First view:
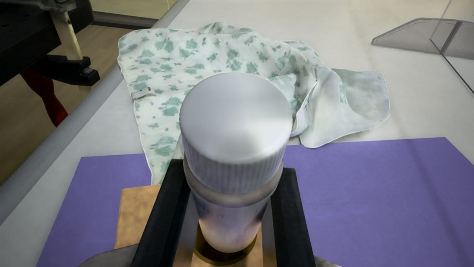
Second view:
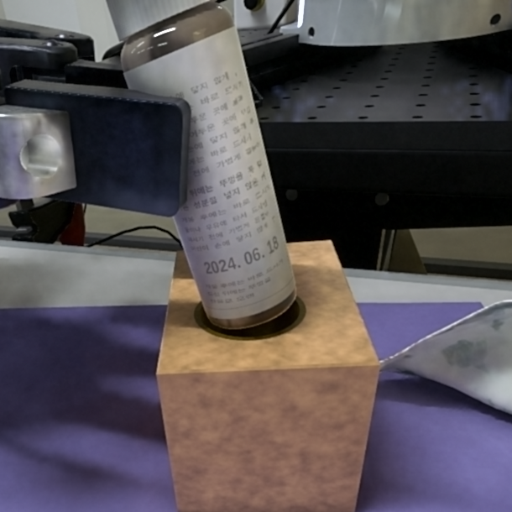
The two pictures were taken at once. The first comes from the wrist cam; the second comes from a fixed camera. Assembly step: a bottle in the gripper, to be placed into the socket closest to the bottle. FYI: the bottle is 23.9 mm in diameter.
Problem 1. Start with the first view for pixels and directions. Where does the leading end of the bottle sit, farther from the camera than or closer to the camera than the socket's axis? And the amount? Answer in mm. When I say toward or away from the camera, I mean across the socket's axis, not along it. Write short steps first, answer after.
The first view: leading end at (229,223), socket at (222,229)
The second view: leading end at (252,307), socket at (249,310)
Let g be the gap along the axis, d the offset away from the first view's camera, and s the offset to the right in the first view
s ≈ 2.9 mm
In the first view it looks 2.5 mm out along the axis: 0.46 g + 0.89 d - 0.02 s = 2.5
In the second view it looks 0.6 mm out along the axis: 0.87 g - 0.1 d - 0.48 s = 0.6
Solving: g = 2.5 mm, d = 1.6 mm
Answer: 1.6 mm farther
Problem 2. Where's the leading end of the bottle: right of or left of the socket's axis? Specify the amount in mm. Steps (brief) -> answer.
Leading end at (229,223), socket at (222,229)
Gap along the axis ≈ 2.5 mm
Pushed straight in, it lands at (229,226)
Its miss has a component of 6.9 px right
Scale that way ≈ 2.34 px/mm
Offset = 6.9 / 2.34 = 2.9 mm
Answer: 2.9 mm right
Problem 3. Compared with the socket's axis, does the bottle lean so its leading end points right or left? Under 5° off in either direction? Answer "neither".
neither
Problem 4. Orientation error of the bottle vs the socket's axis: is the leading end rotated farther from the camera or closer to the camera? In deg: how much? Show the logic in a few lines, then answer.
If it were straight, the bottle would be seen about 29° from end-on
It's seen about 14° from end-on
Its upper end leans 29 - 14 = 15° closer to the camera, so its leading end points farther from the camera
Answer: 15° farther
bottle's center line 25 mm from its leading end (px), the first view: (230,204)
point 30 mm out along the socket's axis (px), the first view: (224,187)
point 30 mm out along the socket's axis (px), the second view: (247,196)
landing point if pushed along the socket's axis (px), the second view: (252,316)
